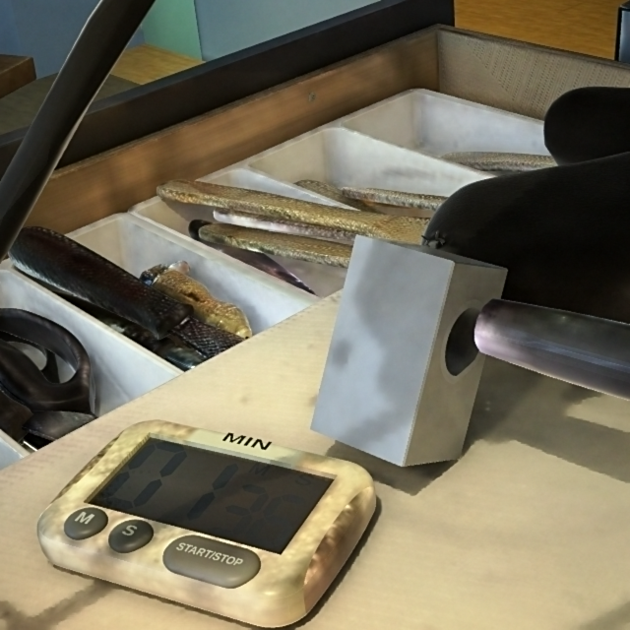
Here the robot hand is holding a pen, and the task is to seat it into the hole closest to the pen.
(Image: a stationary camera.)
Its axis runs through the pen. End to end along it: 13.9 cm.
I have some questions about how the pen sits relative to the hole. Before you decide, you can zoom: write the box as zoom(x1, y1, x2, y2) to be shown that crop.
zoom(330, 170, 620, 460)
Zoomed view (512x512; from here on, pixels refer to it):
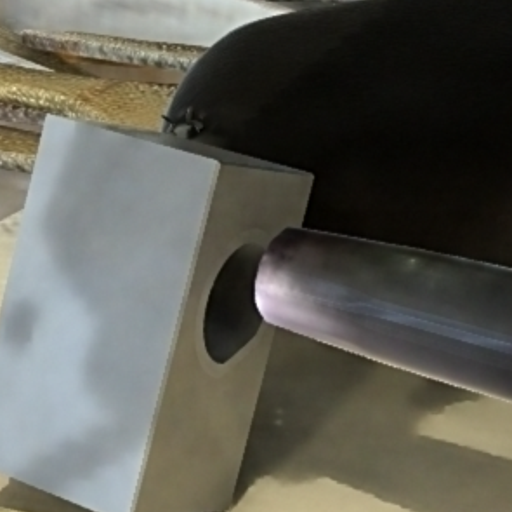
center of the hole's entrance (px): [237, 303]
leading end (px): [278, 273]
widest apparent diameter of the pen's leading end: 100 px
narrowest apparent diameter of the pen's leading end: 46 px
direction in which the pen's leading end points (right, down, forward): [-0.78, -0.22, 0.59]
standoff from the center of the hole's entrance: 9.0 mm
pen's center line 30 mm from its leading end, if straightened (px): [453, 327]
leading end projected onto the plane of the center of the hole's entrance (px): [229, 258]
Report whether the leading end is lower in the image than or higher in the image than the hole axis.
higher
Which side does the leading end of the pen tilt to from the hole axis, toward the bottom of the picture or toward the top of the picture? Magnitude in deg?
down, 2°
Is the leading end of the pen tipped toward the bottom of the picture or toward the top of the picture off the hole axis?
down
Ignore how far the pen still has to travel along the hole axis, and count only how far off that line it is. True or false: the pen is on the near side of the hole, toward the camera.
True
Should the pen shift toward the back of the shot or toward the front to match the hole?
Toward the back
